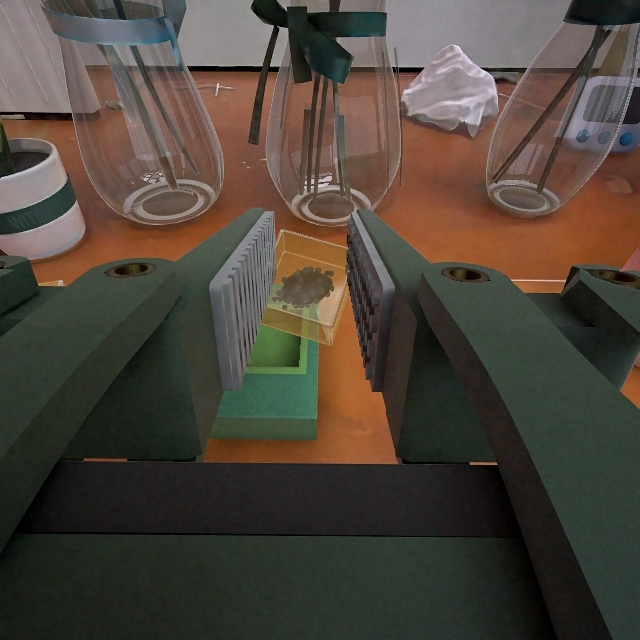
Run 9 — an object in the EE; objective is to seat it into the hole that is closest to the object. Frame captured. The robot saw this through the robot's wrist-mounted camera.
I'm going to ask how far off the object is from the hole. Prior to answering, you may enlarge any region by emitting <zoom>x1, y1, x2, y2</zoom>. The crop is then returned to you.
<zoom>190, 110, 490, 410</zoom>
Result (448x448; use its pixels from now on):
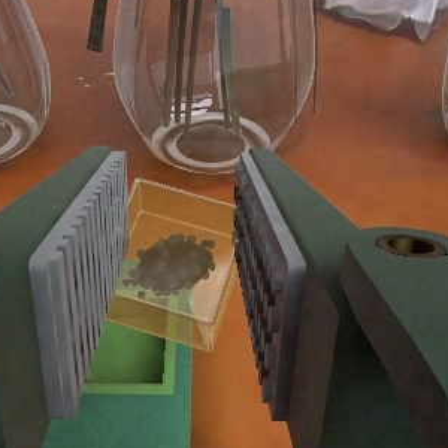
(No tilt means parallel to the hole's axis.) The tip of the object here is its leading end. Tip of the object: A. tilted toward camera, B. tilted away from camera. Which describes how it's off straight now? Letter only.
B
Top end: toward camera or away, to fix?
away
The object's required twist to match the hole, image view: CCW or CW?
CCW
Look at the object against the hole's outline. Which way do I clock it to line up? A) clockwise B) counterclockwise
B
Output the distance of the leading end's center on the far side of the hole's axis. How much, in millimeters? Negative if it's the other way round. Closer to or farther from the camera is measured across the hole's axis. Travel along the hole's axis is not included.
-7.0
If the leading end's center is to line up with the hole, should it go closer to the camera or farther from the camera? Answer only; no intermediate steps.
farther
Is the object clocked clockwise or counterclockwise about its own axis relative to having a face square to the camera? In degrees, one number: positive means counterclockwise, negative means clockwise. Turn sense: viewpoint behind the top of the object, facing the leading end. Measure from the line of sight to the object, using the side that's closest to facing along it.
-22
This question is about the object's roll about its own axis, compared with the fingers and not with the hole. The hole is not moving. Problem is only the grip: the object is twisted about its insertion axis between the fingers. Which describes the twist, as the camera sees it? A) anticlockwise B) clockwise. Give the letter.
B
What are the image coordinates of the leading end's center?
(173, 277)
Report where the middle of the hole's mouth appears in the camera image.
(113, 337)
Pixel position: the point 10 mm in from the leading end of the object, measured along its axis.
(172, 258)
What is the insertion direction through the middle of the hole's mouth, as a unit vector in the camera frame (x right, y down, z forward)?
[-0.01, 0.68, 0.74]
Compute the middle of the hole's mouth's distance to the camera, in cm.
15.6 cm
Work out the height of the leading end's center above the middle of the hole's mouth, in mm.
28.3
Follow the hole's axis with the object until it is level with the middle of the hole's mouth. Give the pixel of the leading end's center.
(175, 350)
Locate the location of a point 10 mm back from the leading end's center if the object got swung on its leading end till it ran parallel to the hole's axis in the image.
(172, 246)
